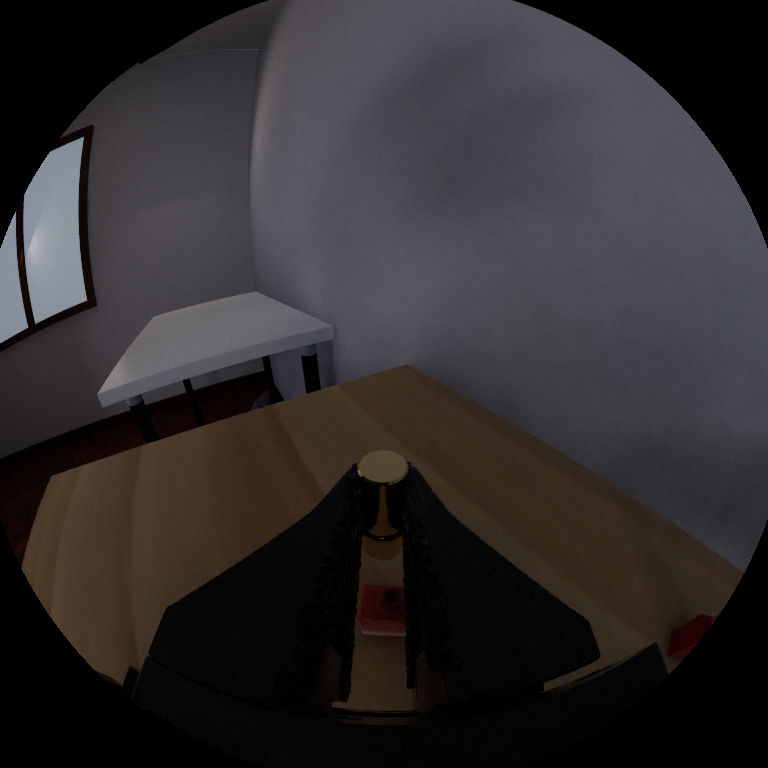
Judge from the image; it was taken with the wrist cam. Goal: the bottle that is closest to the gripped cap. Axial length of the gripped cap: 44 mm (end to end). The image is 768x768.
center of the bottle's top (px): (391, 597)
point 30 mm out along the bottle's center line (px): (392, 573)
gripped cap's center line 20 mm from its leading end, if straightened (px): (382, 514)
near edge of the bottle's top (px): (391, 606)
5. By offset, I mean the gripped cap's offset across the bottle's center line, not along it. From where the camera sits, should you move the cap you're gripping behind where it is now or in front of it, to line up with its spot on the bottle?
In front
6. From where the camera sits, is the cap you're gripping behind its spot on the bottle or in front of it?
Behind
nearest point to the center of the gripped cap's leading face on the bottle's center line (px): (393, 569)
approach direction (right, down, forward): [0.00, 0.89, 0.46]
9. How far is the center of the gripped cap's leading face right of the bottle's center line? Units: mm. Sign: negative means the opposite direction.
-3.9
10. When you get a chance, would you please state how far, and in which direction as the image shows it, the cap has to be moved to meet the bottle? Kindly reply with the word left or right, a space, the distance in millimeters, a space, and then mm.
right 3.9 mm
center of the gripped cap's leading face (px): (383, 542)
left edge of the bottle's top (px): (380, 597)
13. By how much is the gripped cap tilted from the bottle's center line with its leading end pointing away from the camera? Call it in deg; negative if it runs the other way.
-1
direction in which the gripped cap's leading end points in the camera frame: [0.00, 0.89, 0.45]
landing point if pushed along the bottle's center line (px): (383, 575)
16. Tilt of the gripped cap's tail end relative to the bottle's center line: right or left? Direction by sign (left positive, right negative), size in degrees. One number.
0
